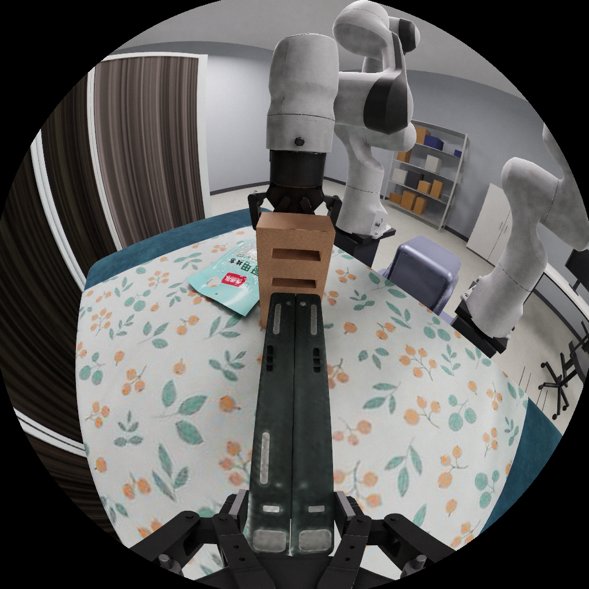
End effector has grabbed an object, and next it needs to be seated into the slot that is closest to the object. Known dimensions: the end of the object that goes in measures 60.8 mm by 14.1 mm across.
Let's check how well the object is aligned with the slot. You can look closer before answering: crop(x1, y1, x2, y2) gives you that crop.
crop(160, 250, 460, 550)
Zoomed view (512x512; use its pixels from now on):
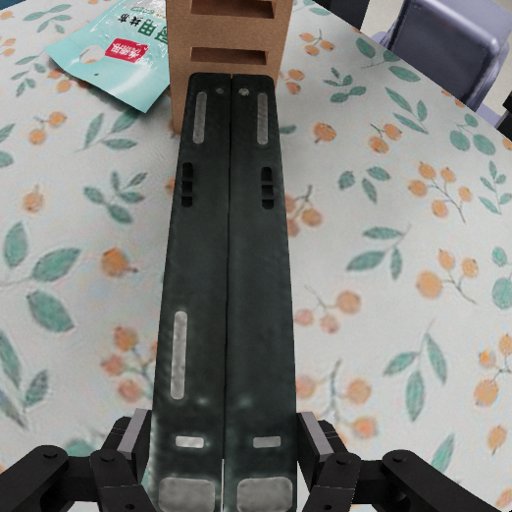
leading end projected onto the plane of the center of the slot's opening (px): (231, 58)
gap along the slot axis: 25.7 mm
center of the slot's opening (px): (228, 56)
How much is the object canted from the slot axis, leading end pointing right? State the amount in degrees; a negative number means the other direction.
0
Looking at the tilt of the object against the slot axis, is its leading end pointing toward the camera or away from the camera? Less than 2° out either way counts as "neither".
neither
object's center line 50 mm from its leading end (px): (230, 133)
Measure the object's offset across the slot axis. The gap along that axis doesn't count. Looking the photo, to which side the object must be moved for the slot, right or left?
Left
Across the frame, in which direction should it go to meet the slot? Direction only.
left
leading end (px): (231, 80)
